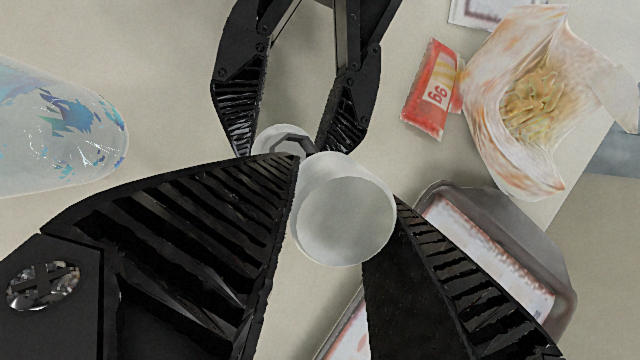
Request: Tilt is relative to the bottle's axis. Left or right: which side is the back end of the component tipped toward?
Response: Left

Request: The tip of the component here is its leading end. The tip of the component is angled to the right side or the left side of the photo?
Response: It is angled to the right side.

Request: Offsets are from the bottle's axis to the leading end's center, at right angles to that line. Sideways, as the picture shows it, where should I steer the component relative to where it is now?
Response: Further left

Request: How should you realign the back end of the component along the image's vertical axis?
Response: Tilt it up

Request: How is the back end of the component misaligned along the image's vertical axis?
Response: Tilted down

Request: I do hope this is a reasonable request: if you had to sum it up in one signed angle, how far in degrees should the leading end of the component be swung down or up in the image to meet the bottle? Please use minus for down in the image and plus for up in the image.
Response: -10.2°

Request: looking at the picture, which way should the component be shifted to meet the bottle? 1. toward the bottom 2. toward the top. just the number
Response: 2

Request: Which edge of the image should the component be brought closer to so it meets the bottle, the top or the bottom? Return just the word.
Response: top

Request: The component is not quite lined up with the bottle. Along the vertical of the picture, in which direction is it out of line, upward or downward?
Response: Downward
